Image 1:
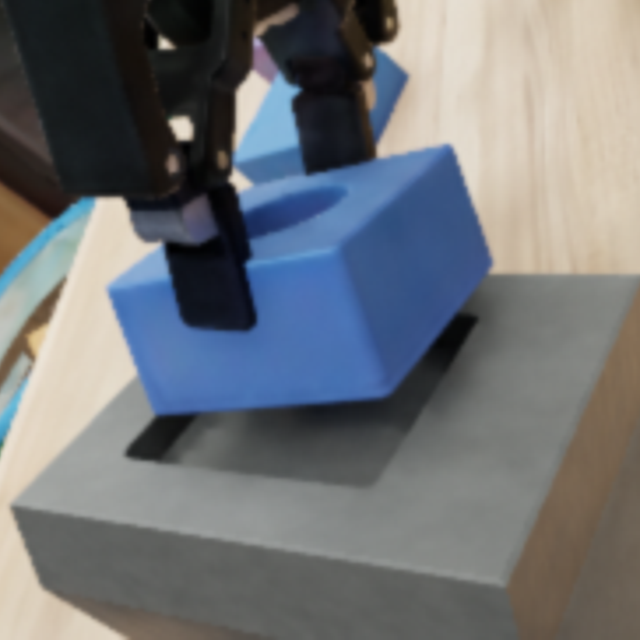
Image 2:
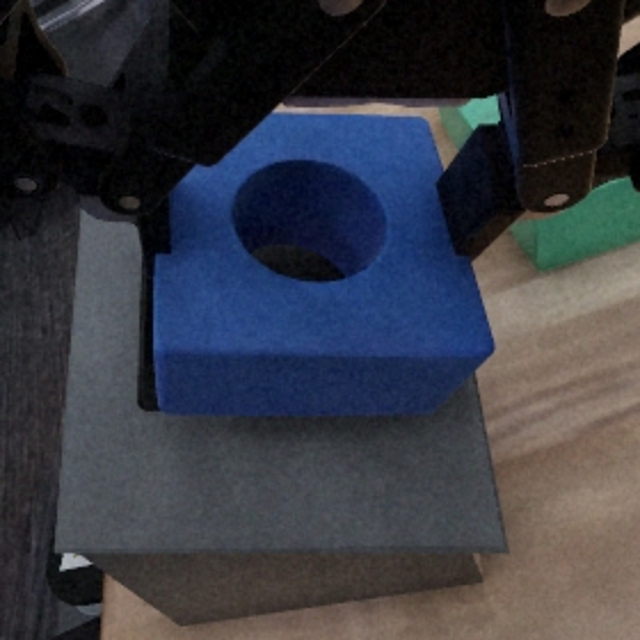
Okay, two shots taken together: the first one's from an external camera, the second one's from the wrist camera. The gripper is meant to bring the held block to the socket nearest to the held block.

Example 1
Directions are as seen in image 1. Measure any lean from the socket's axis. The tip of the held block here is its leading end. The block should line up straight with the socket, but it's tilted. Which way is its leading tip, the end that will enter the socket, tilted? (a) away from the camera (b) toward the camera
b
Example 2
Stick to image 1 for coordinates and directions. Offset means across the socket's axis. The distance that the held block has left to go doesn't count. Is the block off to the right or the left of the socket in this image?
The right
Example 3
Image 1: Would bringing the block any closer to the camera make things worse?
No
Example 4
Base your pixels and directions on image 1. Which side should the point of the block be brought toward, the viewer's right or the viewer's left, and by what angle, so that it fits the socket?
The viewer's left, 4°
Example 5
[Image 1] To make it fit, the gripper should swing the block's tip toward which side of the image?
Left
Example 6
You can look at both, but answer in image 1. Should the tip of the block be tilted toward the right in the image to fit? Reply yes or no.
no
